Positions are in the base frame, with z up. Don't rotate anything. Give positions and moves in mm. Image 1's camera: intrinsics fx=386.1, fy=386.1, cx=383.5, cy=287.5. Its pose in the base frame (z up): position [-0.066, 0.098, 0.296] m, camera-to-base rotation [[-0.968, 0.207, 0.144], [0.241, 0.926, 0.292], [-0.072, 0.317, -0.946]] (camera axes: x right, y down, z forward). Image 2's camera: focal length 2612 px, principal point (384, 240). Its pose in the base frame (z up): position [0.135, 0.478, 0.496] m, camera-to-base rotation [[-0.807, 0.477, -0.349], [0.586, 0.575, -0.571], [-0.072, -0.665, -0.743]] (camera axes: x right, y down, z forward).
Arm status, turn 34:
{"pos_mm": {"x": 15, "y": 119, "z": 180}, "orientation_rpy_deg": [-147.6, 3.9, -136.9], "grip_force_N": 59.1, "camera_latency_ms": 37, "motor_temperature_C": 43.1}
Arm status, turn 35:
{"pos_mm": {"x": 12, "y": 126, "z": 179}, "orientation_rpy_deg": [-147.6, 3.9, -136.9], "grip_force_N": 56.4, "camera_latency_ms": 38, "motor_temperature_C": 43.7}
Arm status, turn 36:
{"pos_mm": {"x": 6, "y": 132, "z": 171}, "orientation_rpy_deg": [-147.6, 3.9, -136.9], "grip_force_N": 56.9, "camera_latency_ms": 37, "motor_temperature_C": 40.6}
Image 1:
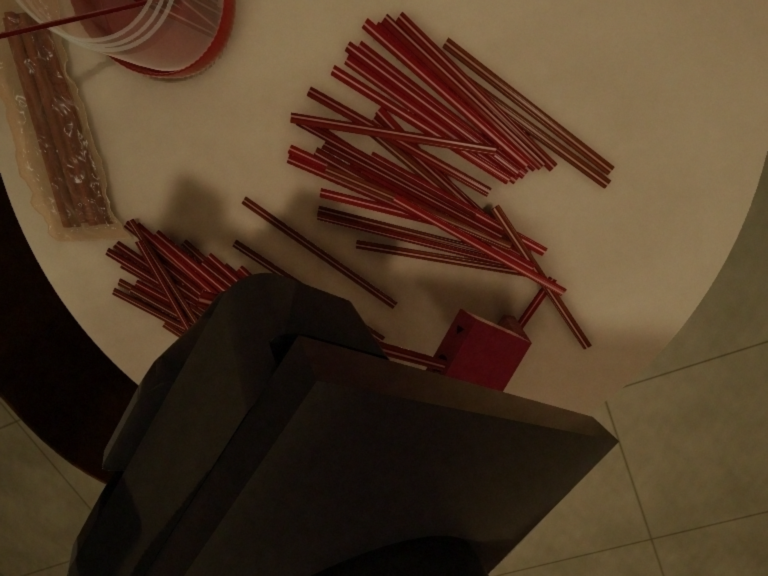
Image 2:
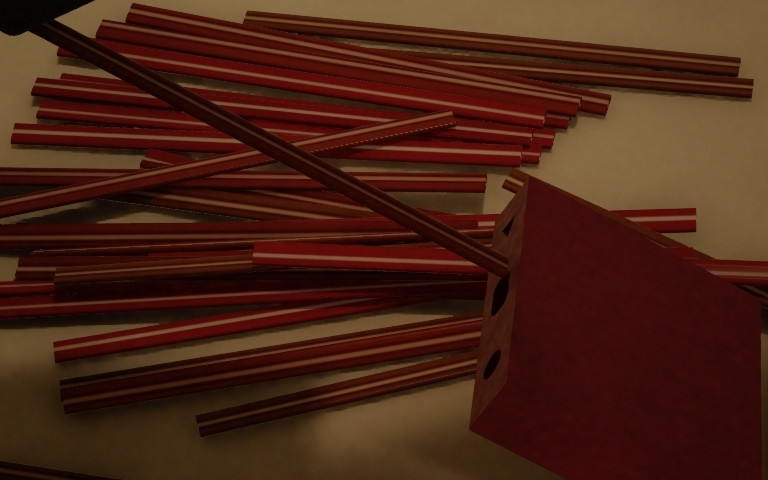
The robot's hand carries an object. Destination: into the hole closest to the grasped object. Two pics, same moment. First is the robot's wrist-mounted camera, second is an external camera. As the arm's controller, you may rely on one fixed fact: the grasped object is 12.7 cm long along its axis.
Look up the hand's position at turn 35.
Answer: {"x": 12, "y": 126, "z": 179}
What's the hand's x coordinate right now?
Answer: 6 mm
